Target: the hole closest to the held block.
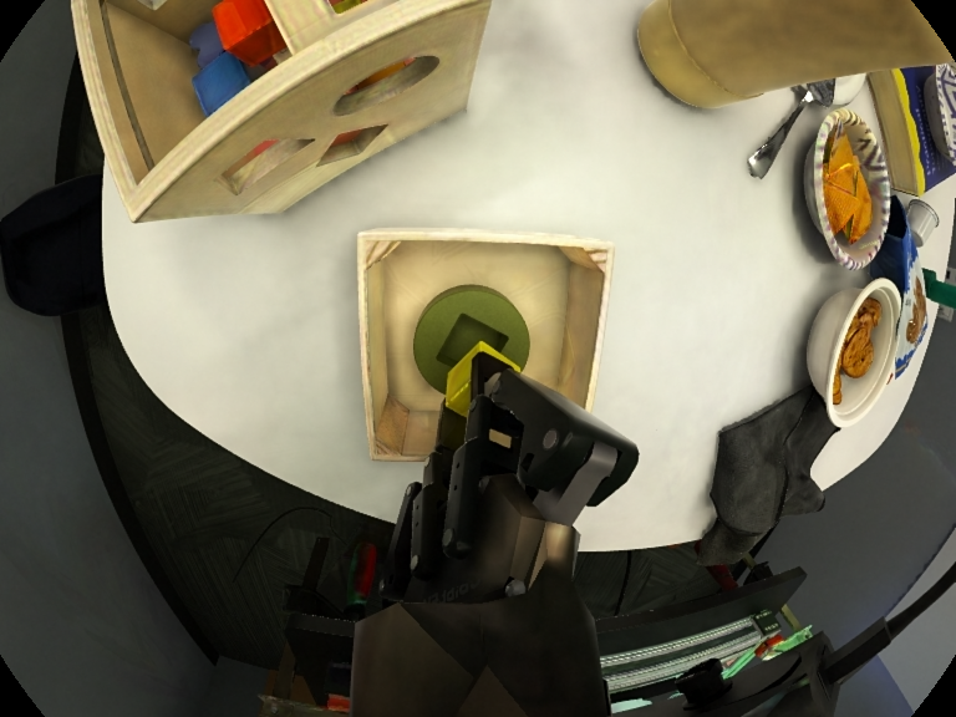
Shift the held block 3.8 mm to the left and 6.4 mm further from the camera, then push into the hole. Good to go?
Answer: Not yet. That move goes the wrong way. Swing the held block's back end 7.0° to the right and 13.3° nearer to the camera, pivoting on its leading end. Twist it 10.0° anticlockwise, as seen from its back end. Shift the held block 3.8 mm to the left and 6.4 mm nearer to the camera. Then guide it straight in.
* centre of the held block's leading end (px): (483, 370)
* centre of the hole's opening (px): (472, 348)
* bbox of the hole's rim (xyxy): [434, 311, 509, 382]
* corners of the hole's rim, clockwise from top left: (461, 311), (509, 337), (482, 382), (434, 359)
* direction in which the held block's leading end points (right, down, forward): [-0.01, -0.58, 0.82]
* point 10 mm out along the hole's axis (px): (473, 353)
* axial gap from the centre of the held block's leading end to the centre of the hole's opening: 23.3 mm
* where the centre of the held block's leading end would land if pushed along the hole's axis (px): (480, 356)
